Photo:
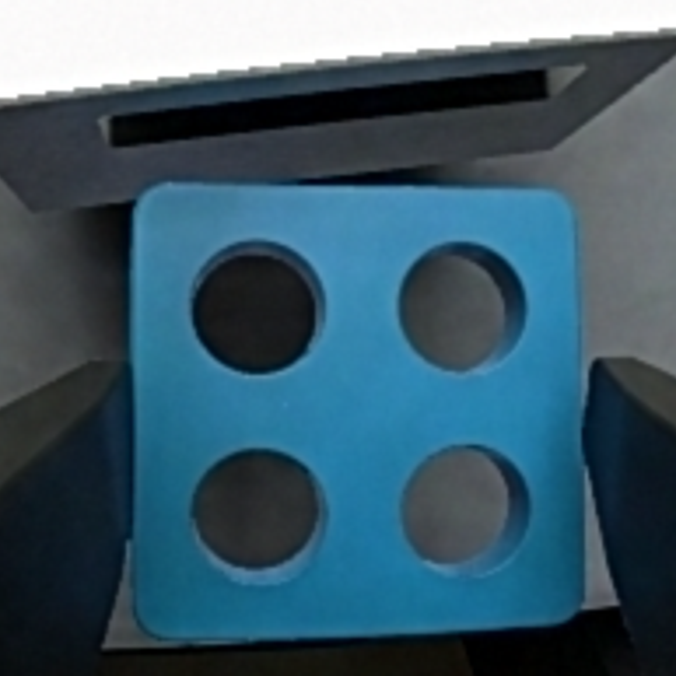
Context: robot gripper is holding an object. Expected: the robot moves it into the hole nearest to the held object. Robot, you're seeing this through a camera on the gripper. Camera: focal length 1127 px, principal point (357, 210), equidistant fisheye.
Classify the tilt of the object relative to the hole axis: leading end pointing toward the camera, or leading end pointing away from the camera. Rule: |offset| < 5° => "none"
none
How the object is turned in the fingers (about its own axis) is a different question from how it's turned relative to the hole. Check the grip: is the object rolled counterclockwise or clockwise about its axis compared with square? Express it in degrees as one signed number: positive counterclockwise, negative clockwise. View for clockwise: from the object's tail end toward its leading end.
-6
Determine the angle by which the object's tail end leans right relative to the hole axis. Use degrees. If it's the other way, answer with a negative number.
-8
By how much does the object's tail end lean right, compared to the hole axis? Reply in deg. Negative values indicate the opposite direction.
-8
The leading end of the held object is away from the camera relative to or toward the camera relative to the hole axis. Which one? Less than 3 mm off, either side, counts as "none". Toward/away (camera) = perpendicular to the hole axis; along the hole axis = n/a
none
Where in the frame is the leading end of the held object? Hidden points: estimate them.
(355, 193)
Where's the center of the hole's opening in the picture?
(343, 106)
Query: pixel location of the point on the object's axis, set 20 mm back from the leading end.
(357, 390)
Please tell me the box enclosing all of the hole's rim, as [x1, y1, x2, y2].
[97, 64, 590, 149]
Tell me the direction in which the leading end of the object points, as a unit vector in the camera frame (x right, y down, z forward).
[-0.01, -0.98, 0.18]
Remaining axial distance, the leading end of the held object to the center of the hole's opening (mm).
9.1 mm
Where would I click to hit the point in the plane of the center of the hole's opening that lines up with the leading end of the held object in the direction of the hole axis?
(342, 107)
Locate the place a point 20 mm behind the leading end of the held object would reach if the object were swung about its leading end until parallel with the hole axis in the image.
(383, 388)
